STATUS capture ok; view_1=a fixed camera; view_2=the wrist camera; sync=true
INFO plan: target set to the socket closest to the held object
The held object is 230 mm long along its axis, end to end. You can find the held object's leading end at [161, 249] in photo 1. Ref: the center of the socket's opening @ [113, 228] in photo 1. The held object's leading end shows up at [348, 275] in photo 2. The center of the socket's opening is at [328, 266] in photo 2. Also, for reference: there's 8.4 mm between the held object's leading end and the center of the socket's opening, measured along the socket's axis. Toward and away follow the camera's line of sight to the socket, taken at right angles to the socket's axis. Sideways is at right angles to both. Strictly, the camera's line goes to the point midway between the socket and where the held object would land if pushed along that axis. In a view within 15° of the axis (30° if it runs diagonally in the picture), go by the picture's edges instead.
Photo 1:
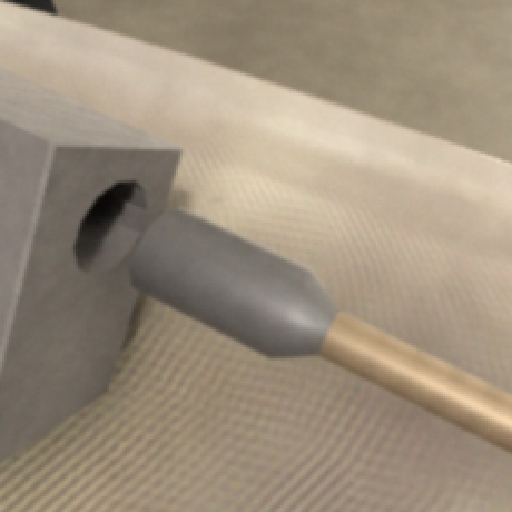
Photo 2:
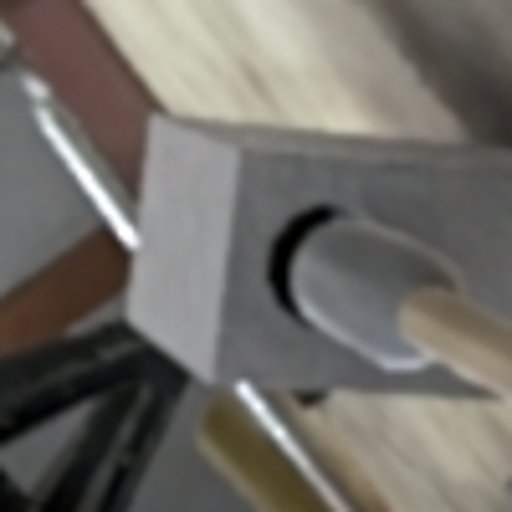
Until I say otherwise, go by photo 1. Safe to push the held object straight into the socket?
Yes. It's lined up and straight, so push it straight in.
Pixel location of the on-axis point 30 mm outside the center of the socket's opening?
[290, 313]
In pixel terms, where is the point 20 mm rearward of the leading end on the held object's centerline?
[279, 308]
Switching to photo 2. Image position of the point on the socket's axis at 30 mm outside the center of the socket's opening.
[408, 307]
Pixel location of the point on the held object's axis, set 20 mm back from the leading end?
[404, 305]
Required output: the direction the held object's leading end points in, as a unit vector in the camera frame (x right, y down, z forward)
[-0.31, 0.08, 0.95]
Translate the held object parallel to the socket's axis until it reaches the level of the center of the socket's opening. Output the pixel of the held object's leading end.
[327, 264]
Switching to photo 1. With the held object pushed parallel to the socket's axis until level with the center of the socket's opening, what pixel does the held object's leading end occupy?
[114, 227]
